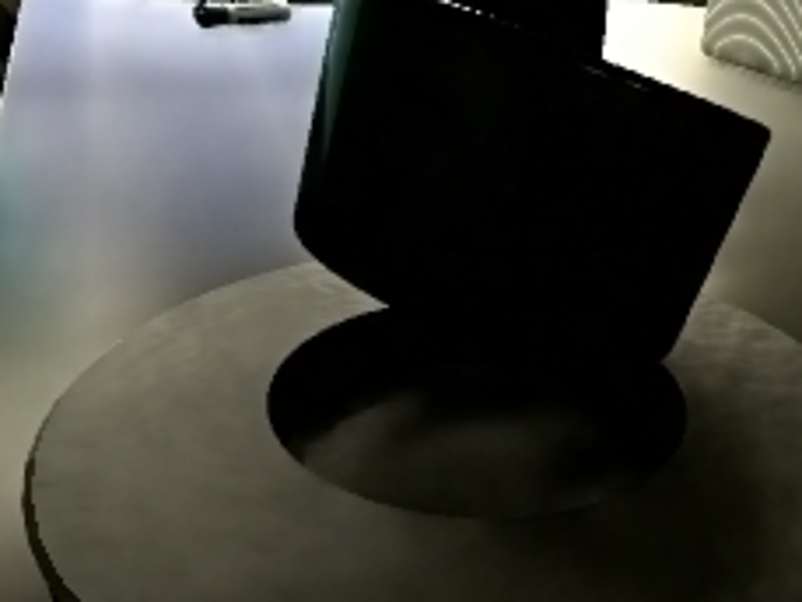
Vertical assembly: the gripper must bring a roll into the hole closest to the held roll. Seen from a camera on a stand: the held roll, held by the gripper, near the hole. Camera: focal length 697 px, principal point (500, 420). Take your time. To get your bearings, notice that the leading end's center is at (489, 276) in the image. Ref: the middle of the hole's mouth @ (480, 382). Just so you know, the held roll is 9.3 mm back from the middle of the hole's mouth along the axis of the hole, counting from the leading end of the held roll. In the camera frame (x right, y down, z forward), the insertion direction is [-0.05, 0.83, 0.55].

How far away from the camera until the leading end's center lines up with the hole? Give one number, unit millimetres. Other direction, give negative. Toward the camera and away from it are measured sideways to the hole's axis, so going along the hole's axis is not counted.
-9.9

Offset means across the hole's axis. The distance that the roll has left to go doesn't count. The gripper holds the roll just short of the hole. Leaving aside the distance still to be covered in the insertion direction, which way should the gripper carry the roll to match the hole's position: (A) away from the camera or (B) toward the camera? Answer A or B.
B

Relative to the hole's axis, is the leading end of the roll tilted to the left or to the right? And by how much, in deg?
left, 15°

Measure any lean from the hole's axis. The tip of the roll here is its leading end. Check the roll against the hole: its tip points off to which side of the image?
Left

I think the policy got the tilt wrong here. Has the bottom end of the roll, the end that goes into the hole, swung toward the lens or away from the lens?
toward

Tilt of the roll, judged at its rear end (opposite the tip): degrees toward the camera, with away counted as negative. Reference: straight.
-6°
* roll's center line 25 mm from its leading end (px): (560, 57)
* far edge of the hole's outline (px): (483, 299)
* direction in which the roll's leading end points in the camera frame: [-0.31, 0.84, 0.44]
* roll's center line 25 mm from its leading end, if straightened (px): (498, 46)
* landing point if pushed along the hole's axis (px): (486, 344)
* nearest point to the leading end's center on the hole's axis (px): (482, 309)
